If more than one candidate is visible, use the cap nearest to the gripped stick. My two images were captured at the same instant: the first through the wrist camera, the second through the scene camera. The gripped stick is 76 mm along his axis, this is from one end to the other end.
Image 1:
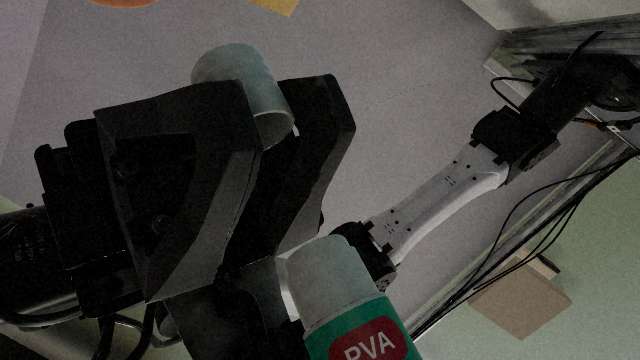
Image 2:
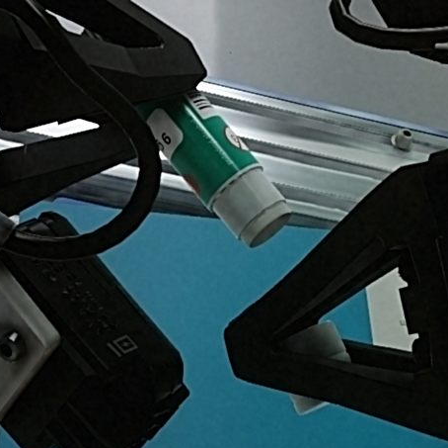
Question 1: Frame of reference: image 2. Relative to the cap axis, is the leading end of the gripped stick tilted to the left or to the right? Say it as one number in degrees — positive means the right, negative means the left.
+14
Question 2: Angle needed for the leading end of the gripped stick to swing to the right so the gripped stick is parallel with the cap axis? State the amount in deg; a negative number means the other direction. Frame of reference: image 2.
-14
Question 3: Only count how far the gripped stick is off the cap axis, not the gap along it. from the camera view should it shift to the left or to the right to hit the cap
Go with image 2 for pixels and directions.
to the left
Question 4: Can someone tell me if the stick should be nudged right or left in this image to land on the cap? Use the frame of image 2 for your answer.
It should be nudged left.
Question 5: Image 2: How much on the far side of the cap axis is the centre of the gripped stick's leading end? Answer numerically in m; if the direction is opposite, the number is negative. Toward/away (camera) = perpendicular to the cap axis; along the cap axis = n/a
+0.0002
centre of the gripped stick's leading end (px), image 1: (314, 251)
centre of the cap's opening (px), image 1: (257, 135)
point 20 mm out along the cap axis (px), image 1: (292, 208)
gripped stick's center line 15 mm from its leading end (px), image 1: (344, 313)
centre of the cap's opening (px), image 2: (300, 336)
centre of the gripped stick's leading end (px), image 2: (271, 231)
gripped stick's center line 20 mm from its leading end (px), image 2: (226, 176)
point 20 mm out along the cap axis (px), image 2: (270, 271)
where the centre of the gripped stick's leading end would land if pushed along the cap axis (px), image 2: (317, 328)
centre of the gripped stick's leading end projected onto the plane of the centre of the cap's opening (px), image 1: (263, 143)
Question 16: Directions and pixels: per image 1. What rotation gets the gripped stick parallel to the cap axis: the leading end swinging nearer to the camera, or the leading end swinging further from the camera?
nearer
